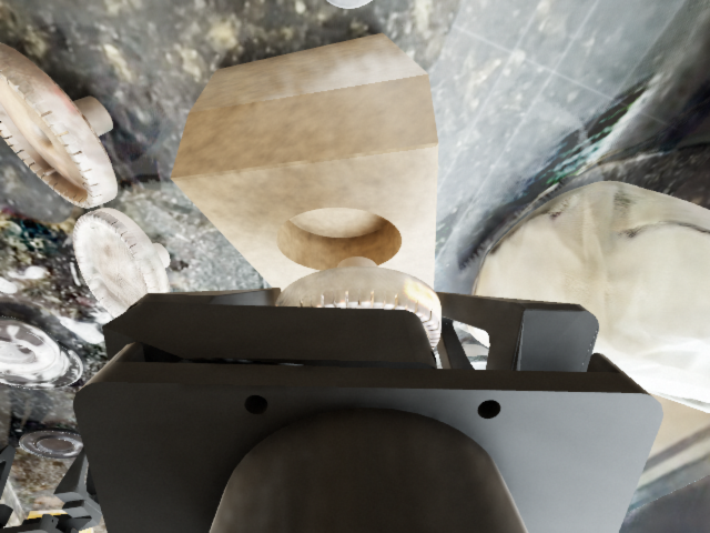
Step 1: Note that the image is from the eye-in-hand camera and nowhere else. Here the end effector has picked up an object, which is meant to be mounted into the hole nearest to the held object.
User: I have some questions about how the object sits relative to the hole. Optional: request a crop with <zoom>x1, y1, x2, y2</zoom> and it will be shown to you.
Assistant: <zoom>230, 120, 560, 450</zoom>
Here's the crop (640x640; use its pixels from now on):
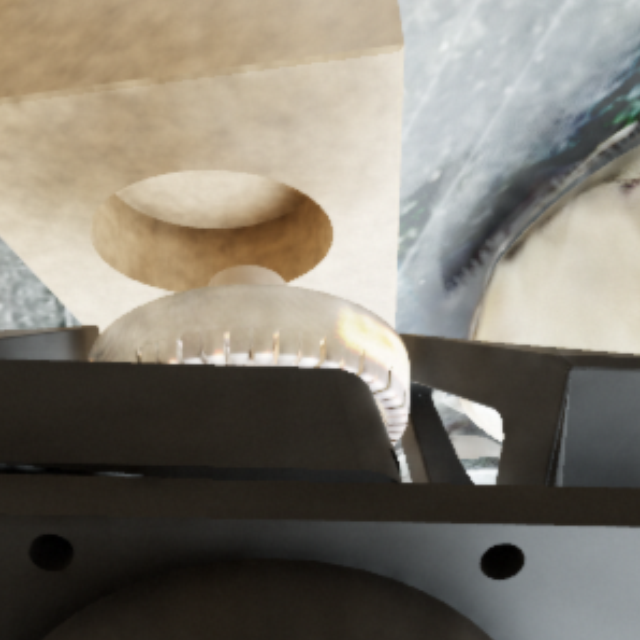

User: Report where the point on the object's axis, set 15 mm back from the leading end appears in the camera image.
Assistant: [247, 341]

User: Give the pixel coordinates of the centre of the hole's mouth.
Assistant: [212, 242]

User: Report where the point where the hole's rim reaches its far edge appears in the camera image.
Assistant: [214, 295]

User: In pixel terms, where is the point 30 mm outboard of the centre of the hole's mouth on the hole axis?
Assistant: [210, 354]

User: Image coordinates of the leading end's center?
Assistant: [246, 288]

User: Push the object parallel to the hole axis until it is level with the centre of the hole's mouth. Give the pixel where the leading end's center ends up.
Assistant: [246, 240]

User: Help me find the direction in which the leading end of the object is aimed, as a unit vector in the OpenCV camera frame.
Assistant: [-0.01, -0.81, 0.59]

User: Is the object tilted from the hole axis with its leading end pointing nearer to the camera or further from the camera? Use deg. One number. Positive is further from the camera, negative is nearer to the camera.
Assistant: 9.1

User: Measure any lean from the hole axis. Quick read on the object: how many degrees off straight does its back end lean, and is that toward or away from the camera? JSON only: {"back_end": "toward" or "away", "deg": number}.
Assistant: {"back_end": "toward", "deg": 9.1}

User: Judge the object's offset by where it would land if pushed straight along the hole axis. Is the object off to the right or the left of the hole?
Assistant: It's off to the right.

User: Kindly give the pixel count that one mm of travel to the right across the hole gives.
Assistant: 4.0

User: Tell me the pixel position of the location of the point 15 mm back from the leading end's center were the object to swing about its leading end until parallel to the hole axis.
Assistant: [247, 345]

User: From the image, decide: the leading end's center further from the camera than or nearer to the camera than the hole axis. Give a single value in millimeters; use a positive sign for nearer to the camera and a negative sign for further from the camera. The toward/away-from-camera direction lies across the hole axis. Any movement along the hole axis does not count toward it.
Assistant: 1

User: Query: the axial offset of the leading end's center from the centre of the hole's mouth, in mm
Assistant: 13
